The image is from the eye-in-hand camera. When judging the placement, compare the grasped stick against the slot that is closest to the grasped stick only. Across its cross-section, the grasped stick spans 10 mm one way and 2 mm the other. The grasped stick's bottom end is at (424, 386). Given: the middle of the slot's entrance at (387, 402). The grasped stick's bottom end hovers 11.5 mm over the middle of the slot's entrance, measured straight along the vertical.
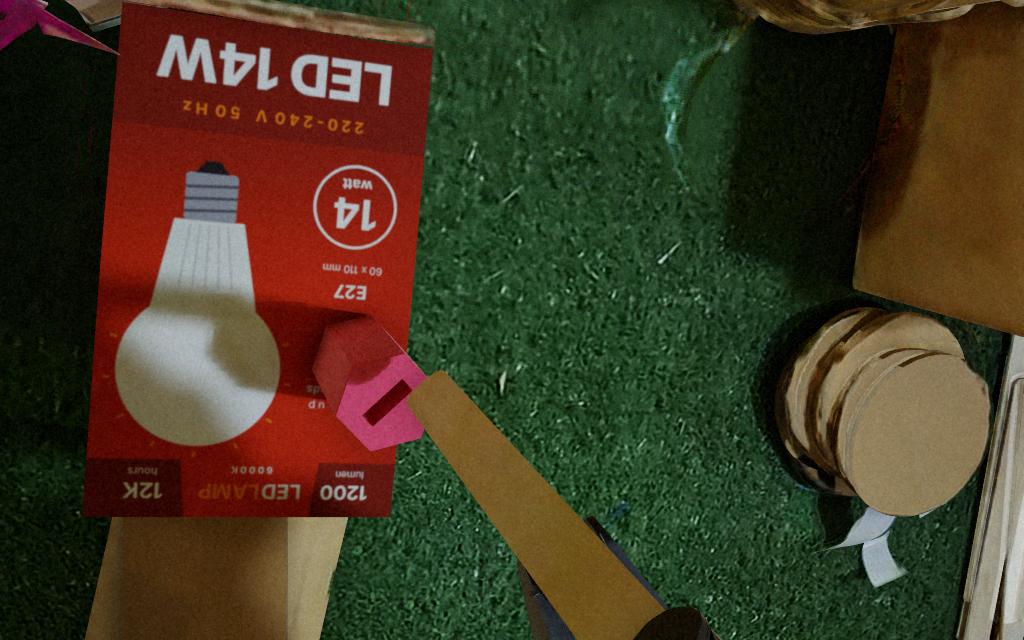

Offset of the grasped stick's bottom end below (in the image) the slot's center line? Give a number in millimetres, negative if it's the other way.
-6.3

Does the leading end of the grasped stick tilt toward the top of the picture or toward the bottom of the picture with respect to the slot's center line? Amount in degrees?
1 degree up

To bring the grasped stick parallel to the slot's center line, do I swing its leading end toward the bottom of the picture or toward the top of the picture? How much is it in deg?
1 degree down

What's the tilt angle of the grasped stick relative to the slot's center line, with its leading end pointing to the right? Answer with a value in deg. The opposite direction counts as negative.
-1
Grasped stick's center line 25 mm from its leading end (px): (456, 424)
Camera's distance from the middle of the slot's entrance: 23.1 cm
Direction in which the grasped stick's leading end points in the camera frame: [-0.30, -0.22, 0.93]
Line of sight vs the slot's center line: 19 degrees
